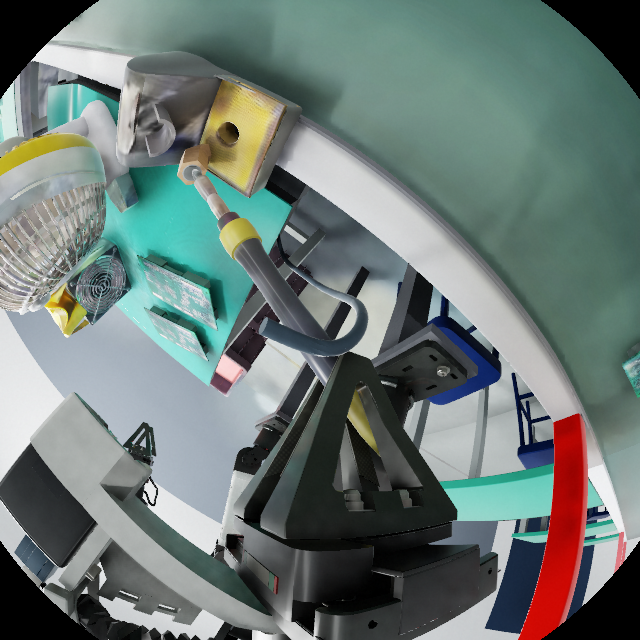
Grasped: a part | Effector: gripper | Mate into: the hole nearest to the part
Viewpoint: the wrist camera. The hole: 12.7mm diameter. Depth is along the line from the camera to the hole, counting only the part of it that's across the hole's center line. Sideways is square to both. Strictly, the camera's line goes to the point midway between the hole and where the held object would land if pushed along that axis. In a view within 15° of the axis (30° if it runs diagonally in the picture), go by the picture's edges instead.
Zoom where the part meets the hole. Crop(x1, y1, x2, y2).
crop(150, 130, 250, 230)
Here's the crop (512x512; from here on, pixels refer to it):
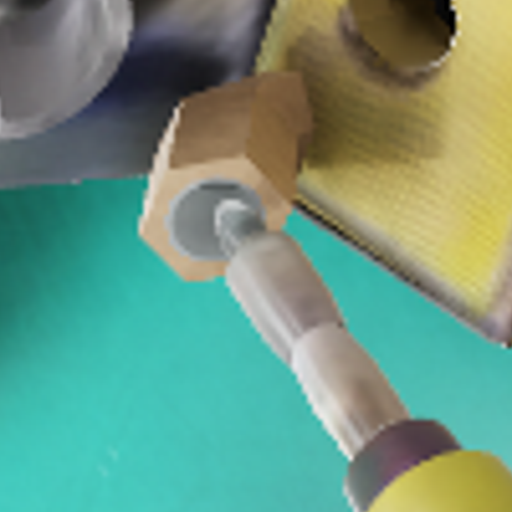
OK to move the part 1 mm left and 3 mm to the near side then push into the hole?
No. That move goes the wrong way. Tilt the part's rear end 22.3° left and 2.0° to the near side, pivoting on its leading end. Move the part 1 mm left and 3 mm to the far side. Then slide it straight in.
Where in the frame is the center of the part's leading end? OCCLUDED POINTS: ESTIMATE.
[224, 205]
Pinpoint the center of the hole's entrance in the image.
[215, 220]
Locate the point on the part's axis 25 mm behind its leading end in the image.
[286, 299]
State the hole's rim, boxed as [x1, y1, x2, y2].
[171, 181, 259, 258]
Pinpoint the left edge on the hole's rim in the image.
[171, 219]
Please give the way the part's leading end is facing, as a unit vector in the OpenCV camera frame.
[-0.58, -0.79, 0.19]
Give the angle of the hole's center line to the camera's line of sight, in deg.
29.3°
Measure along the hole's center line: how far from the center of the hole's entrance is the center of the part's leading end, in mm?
1 mm
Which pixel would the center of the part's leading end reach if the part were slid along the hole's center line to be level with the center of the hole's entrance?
[224, 201]
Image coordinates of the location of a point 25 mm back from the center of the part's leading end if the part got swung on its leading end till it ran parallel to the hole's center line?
[213, 299]
